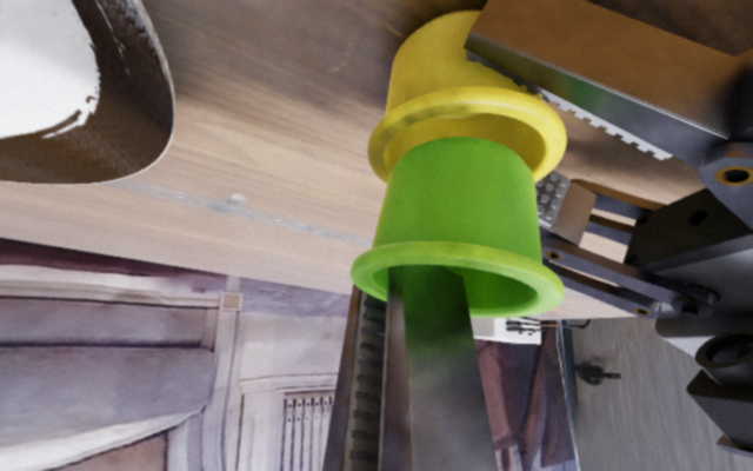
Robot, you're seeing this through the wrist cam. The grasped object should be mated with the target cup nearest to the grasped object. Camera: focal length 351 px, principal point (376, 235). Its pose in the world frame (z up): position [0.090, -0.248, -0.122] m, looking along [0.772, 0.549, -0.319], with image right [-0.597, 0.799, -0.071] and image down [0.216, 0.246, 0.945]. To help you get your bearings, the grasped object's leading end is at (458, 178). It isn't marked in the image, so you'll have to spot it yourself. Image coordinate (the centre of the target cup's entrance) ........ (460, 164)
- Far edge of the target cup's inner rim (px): (460, 197)
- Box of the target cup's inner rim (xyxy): [382, 114, 546, 197]
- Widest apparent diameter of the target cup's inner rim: 164 px
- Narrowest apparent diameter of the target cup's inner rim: 83 px
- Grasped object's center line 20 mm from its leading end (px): (453, 241)
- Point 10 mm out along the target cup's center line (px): (460, 195)
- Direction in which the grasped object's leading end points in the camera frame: [0.16, -0.91, 0.39]
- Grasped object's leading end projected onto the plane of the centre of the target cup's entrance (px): (458, 163)

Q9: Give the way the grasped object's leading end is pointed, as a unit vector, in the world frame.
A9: [0.01, 0.12, -0.99]

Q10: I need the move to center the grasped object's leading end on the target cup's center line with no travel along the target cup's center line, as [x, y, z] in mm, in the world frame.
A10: [0.0, 0.8, 0.0]

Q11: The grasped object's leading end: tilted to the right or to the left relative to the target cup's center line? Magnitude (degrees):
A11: 4.1° right

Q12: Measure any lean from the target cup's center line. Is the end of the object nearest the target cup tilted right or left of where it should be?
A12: right

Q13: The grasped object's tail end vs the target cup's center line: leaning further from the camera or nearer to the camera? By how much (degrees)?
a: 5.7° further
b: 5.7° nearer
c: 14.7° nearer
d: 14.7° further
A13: b

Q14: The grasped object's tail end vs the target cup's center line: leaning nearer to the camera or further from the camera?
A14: Nearer
